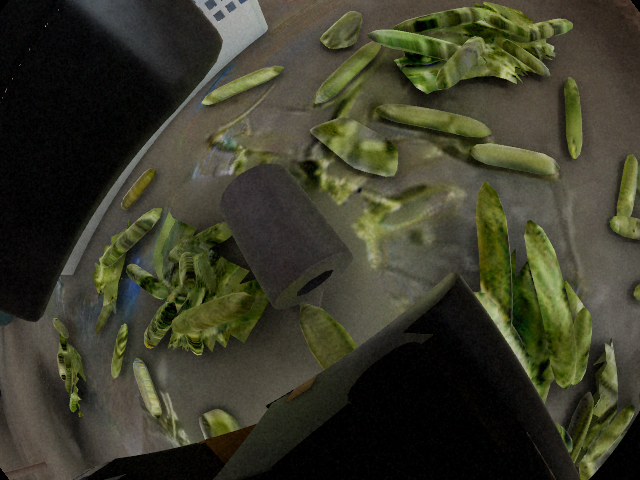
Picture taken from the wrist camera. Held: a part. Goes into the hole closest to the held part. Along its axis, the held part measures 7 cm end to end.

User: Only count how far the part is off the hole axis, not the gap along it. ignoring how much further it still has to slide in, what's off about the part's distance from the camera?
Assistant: it's too far

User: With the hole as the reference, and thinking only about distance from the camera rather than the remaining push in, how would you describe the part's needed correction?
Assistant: Closer to the camera

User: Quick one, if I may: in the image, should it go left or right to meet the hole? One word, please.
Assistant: right

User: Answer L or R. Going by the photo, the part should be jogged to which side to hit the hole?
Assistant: R
